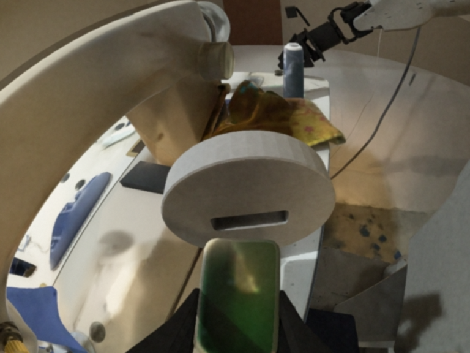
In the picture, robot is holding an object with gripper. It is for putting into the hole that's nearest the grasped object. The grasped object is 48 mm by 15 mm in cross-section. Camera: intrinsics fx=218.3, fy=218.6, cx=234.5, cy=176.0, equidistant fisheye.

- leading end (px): (243,241)
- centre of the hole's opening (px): (250,221)
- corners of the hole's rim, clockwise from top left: (208,218), (289,209), (287,223), (214,231)
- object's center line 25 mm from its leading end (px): (240,278)
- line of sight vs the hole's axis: 61 degrees
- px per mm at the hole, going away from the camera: 0.7
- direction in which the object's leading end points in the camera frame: [0.07, -0.83, 0.56]
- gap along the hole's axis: 11.7 mm
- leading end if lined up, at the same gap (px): (251,237)
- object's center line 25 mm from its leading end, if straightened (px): (245,277)

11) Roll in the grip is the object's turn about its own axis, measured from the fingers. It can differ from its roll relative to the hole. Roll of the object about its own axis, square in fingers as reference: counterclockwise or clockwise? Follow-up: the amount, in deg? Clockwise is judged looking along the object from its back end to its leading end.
counterclockwise, 7 degrees

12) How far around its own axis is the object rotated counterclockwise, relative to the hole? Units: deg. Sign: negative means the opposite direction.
0

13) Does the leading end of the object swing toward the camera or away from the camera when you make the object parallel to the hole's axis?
away

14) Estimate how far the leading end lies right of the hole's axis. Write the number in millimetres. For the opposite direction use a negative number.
-5.5

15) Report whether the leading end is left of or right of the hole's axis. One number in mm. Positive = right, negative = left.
-5.5

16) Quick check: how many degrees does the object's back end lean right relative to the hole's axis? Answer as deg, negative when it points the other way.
-7
